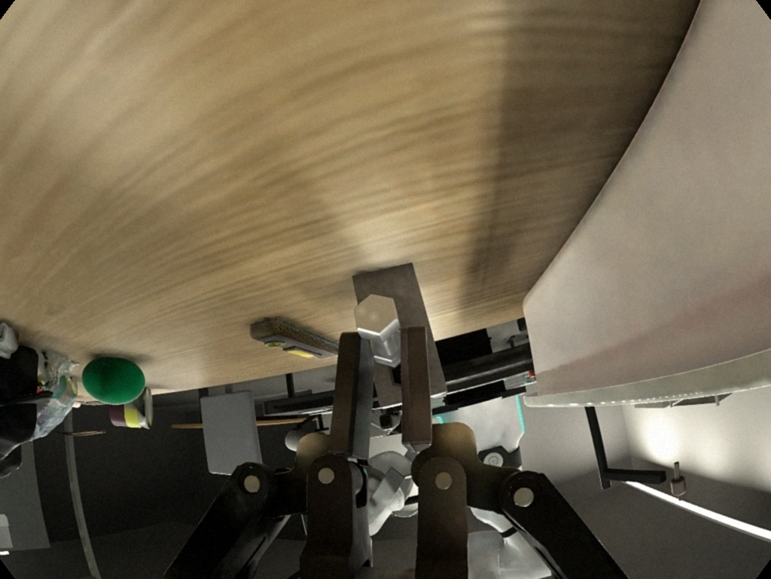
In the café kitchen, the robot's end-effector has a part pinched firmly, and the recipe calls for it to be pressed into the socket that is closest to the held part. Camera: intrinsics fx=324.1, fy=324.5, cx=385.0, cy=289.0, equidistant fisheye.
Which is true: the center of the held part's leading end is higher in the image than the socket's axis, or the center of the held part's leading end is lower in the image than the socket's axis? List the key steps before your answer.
Leading end at (390, 350), socket at (407, 370)
Gap along the axis ≈ 37.6 mm
Pushed straight in, it lands at (392, 364)
Its miss has a component of 6.5 px up in the image
Scale that way ≈ 2.08 px/mm
Offset = 6.5 / 2.08 = 3.1 mm
Final answer: Higher
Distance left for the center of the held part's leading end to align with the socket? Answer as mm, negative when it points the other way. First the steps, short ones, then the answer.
Leading end at (390, 350), socket at (407, 370)
Gap along the axis ≈ 37.6 mm
Pushed straight in, it lands at (392, 364)
Its miss has a component of 14.3 px left
Scale that way ≈ 2.11 px/mm
Offset = 14.3 / 2.11 = 6.8 mm
Final answer: -6.8
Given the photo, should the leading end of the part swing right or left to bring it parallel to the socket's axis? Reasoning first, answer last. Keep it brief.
Leading end at (390, 350)
30 mm back along its center line: (375, 315)
If it were straight, that would be at (387, 330)
The difference has a component of 12.0 px left
At about 3.61 px/mm, that's 12.0 / 3.61 = 3.3 mm
Its tail end leans asin(3.3 / 30) = 6° that way, so its leading end points right
Final answer: Left
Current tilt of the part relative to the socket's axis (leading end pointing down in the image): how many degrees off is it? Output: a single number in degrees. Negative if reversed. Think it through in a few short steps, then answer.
Leading end at (390, 350)
30 mm back along its center line: (375, 315)
If it were straight, that would be at (387, 330)
The difference has a component of 15.6 px up in the image
At about 3.48 px/mm, that's 15.6 / 3.48 = 4.5 mm
Its tail end leans asin(4.5 / 30) = 9° that way, so its leading end points down in the image
Final answer: 9
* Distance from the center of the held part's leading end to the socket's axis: 7.4 mm
